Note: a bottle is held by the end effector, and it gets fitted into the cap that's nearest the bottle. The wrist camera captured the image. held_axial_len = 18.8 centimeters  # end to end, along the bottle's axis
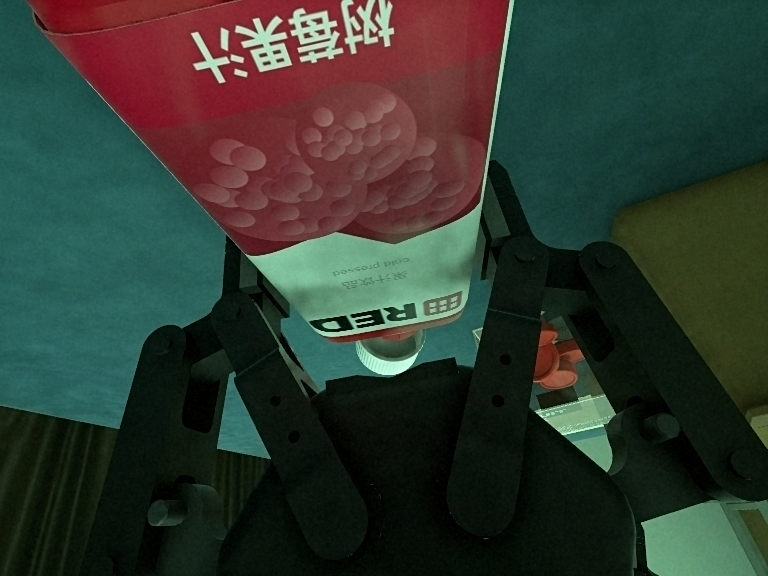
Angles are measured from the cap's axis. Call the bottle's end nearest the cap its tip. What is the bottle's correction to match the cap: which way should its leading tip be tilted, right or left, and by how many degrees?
Left, 11.1 degrees
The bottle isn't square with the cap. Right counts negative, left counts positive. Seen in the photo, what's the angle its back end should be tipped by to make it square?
-11.1°
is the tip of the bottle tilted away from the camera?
yes
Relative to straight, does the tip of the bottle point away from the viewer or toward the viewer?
away
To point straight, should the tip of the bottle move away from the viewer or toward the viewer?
toward
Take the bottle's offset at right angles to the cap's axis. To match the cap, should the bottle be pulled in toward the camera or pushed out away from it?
Pulled in
